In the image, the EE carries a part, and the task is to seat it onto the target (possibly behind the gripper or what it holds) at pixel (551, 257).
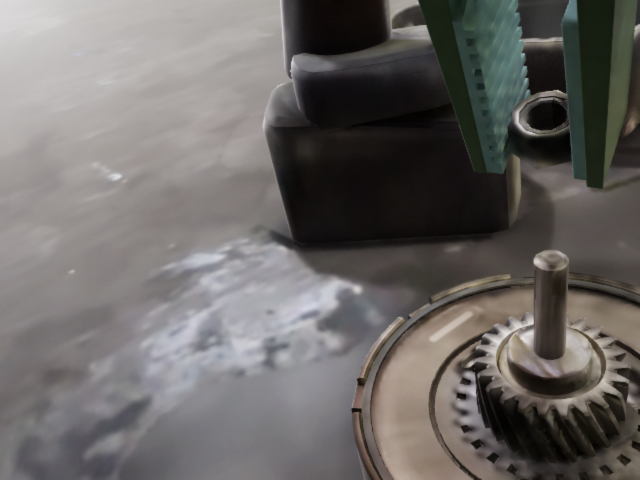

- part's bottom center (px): (548, 139)
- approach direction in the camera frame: [0.18, 0.81, 0.56]
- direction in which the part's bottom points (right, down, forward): [0.31, 0.59, 0.74]
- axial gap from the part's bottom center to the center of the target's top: 35 mm
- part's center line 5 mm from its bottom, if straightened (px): (548, 121)
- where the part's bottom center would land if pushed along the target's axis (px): (546, 256)
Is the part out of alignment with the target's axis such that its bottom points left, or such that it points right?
right
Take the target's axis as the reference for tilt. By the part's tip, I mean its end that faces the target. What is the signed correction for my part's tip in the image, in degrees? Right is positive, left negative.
-4°
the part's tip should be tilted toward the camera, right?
yes
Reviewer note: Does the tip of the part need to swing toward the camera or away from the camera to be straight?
The tip needs to swing 18° toward the camera.
